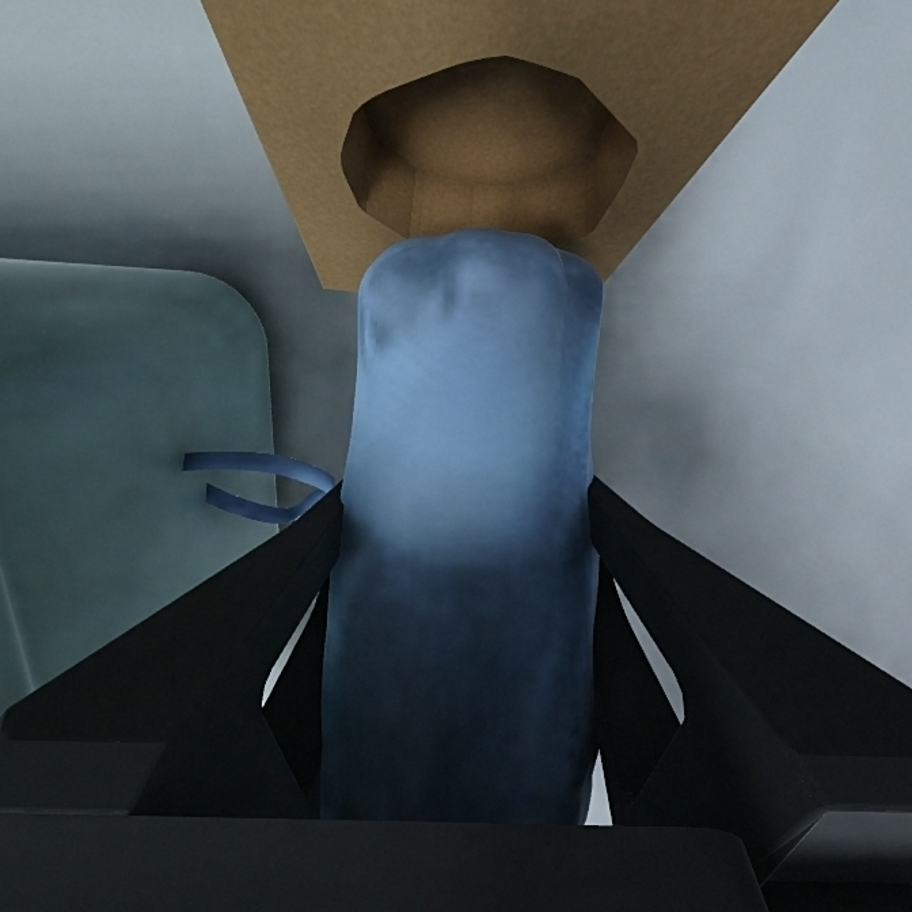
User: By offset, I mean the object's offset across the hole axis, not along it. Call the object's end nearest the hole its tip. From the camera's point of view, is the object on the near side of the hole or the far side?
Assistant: The far side.
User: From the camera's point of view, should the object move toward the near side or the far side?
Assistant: Toward the near side.
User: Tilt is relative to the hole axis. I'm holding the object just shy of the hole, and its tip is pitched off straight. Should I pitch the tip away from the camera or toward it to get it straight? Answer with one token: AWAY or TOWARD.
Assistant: AWAY
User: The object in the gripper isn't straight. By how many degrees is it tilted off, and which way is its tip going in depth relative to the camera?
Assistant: 10°, tip toward the camera
